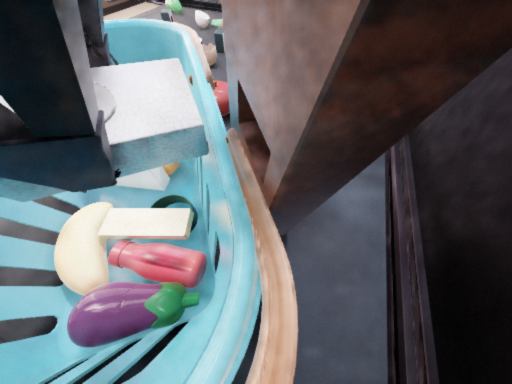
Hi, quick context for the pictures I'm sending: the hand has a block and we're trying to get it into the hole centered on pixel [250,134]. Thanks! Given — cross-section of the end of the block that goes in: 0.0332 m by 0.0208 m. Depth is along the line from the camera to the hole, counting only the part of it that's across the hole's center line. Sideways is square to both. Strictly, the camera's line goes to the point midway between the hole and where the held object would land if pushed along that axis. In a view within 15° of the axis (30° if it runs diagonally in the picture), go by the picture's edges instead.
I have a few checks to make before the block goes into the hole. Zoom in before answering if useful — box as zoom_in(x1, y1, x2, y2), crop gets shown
zoom_in(80, 0, 310, 230)
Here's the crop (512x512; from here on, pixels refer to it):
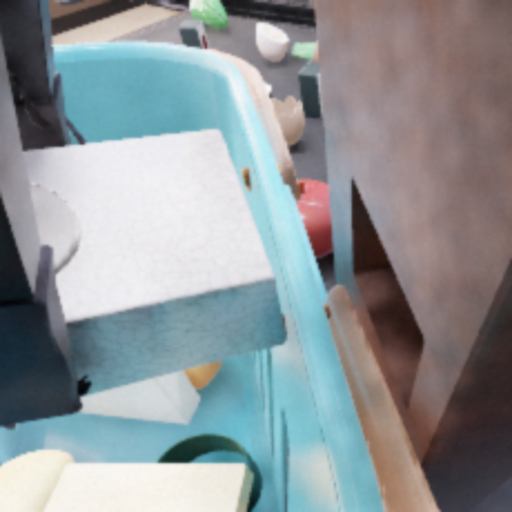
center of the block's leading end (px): (256, 243)
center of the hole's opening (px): (380, 299)
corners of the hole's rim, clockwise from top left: (350, 173), (425, 340), (407, 412), (353, 273)
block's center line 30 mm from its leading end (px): (81, 277)
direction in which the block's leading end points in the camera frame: [0.92, -0.31, 0.25]
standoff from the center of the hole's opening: 17.4 mm
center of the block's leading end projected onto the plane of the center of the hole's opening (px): (344, 228)
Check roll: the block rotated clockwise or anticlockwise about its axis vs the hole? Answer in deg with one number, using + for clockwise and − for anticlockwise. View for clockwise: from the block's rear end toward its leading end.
6.9
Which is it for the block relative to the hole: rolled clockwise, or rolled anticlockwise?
clockwise
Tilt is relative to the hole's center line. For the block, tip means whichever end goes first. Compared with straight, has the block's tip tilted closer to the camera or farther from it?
Farther from the camera.
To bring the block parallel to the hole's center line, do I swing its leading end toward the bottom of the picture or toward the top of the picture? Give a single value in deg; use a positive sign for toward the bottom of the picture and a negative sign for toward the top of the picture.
1.0
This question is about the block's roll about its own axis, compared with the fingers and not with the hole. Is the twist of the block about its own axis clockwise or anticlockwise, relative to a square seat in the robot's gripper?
clockwise
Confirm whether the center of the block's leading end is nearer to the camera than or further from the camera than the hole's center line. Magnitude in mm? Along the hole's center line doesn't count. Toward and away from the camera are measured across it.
further, 18.7 mm
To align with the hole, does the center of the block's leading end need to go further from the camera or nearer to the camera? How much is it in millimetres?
nearer, 18.7 mm
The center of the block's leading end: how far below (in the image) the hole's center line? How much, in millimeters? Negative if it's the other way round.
-13.0
